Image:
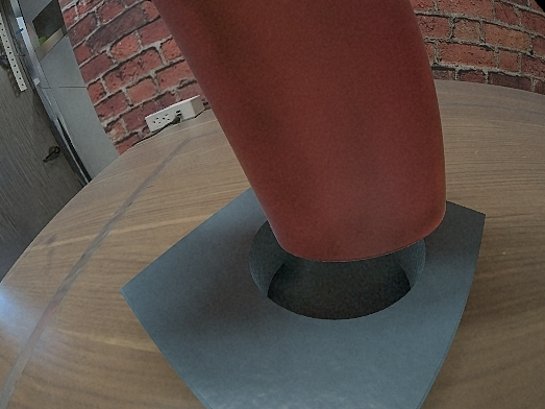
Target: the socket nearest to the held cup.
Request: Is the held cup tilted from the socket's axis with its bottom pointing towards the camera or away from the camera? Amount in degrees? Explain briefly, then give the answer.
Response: If it were straight, the held cup would be seen about 54° from end-on
It's seen about 67° from end-on
Its top leans 67 - 54 = 13° away from the camera, so its bottom points towards the camera
So: towards, 13°

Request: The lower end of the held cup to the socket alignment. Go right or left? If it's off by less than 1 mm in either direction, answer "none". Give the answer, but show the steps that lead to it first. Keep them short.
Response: Bottom at (359, 213), socket at (336, 240)
Gap along the axis ≈ 9.5 mm
Pushed straight in, it lands at (359, 237)
Its miss has a component of 23.5 px right
Scale that way ≈ 3.12 px/mm
Offset = 23.5 / 3.12 = 7.5 mm
So: left

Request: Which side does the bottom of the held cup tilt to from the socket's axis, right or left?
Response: right

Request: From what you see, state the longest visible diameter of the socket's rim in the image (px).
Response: 176 px

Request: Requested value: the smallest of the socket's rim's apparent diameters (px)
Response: 127 px

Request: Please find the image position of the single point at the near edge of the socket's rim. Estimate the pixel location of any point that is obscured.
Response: (332, 319)

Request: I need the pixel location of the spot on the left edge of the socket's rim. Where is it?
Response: (251, 243)

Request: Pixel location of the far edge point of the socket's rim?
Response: (336, 192)

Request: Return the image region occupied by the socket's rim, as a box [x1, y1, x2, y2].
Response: [248, 192, 425, 319]

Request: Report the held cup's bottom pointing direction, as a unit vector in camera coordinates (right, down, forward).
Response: [0.36, 0.84, 0.40]
